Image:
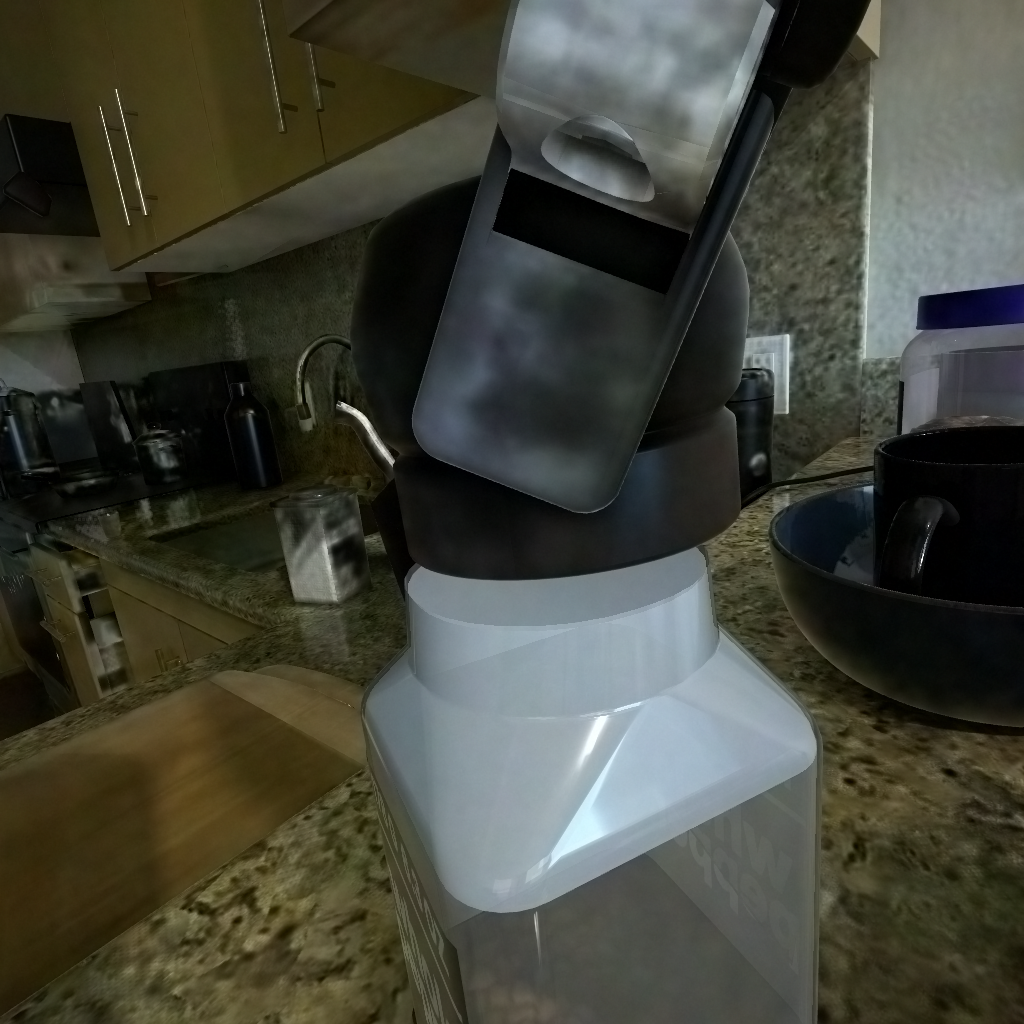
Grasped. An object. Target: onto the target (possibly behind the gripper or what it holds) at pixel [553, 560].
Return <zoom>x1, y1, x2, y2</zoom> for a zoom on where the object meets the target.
<zoom>280, 280, 900, 900</zoom>
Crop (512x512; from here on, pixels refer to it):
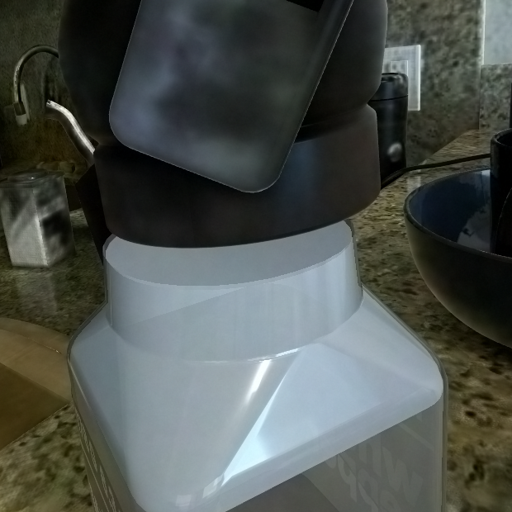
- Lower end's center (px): (239,201)
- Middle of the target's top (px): (225,231)
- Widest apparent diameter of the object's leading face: 277 px
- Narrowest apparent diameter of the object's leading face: 74 px
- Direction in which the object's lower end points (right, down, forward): [0.15, 0.96, 0.23]
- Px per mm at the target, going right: 5.8
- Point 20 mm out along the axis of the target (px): (213,114)
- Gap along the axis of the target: 3.6 mm
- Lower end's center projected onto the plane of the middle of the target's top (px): (241,220)
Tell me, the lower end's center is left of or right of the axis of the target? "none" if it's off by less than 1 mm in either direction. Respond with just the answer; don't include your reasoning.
Right
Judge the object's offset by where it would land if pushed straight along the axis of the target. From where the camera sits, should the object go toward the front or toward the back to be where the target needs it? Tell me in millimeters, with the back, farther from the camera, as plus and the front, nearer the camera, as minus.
-4.9 mm
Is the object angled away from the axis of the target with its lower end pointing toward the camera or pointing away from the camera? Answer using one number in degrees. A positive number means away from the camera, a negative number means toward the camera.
-1
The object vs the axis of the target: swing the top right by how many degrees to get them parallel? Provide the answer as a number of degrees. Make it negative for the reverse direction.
3
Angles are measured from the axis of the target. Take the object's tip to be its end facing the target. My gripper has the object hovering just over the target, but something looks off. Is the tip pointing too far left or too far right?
Too far right.
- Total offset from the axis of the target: 5.7 mm
